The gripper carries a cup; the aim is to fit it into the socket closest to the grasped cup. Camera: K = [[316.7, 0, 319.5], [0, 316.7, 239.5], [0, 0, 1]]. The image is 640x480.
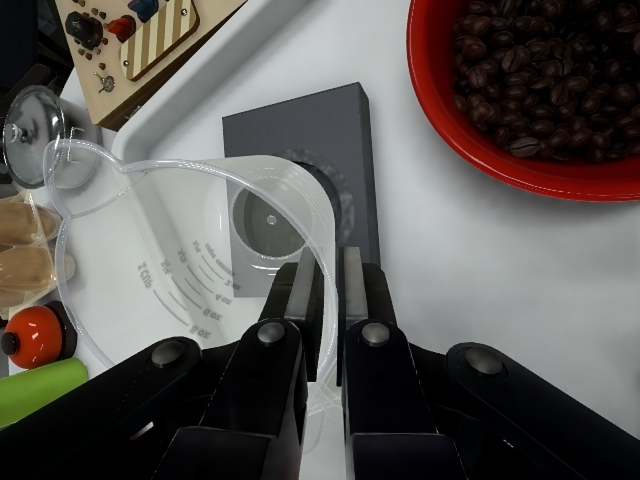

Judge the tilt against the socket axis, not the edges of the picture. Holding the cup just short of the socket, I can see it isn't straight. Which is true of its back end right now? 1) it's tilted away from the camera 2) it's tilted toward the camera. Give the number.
2
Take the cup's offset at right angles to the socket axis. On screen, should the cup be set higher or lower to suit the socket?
higher
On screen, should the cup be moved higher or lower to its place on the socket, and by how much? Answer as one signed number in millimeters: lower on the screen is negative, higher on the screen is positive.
+2.9 mm
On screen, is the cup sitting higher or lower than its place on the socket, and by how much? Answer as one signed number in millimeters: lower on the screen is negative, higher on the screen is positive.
-2.9 mm
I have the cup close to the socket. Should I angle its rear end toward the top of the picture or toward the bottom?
Top
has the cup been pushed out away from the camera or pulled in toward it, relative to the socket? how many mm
pulled in toward the camera, 11.2 mm
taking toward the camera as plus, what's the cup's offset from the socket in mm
+11.2 mm
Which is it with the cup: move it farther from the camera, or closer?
Move it farther from the camera, 11.2 mm.
